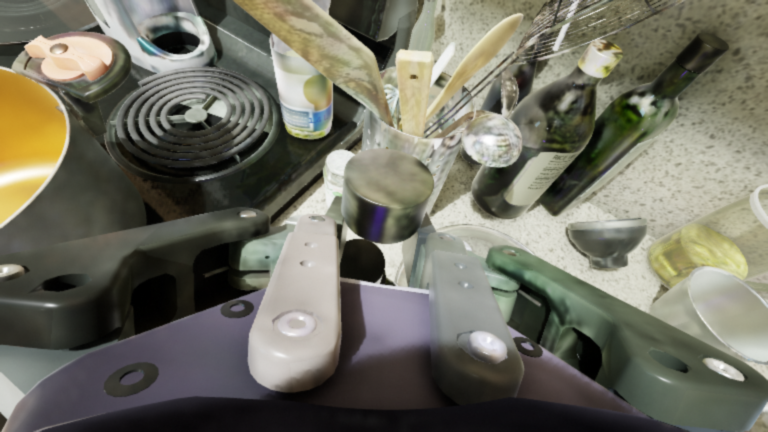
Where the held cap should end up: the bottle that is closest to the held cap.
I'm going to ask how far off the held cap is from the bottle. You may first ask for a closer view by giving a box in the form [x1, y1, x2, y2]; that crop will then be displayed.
[260, 150, 460, 350]
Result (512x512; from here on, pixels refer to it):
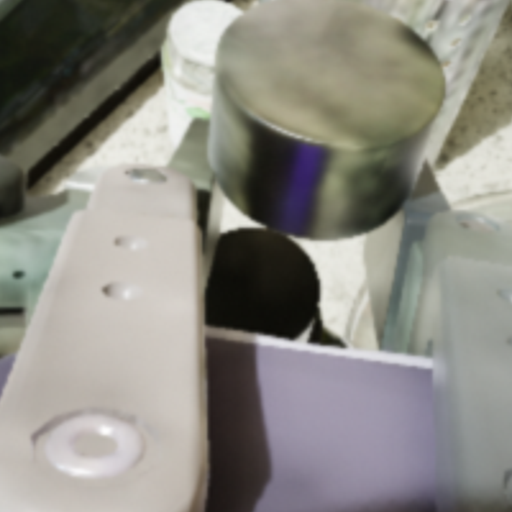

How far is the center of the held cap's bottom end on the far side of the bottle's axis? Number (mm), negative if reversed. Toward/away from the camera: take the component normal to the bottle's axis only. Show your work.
Bottom at (311, 163), bottle at (253, 286)
Gap along the axis ≈ 36.7 mm
Pushed straight on, it lands at (287, 269)
Its miss has a component of 22.5 px farther from the camera
Scale that way ≈ 5.06 px/mm
Offset = 22.5 / 5.06 = 4.4 mm
Final answer: 4.4

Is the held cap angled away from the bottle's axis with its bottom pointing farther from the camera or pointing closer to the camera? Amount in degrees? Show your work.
If it were straight, the held cap would be seen about 33° from end-on
It's seen about 45° from end-on
Its tail end leans 45 - 33 = 12° farther from the camera, so its bottom points closer to the camera
Final answer: closer, 12°

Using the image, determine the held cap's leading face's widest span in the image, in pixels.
205 px

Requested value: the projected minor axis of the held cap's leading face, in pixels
146 px

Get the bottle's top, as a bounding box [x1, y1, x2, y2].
[184, 226, 320, 351]

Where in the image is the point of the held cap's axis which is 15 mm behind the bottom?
(327, 85)

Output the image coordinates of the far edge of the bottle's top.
(265, 226)

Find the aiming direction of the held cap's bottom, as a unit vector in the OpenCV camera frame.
[-0.15, 0.68, 0.72]

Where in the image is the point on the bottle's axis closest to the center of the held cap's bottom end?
(269, 182)

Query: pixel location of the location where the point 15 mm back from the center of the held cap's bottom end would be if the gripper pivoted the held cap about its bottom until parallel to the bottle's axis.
(325, 102)

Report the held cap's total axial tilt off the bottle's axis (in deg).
12°
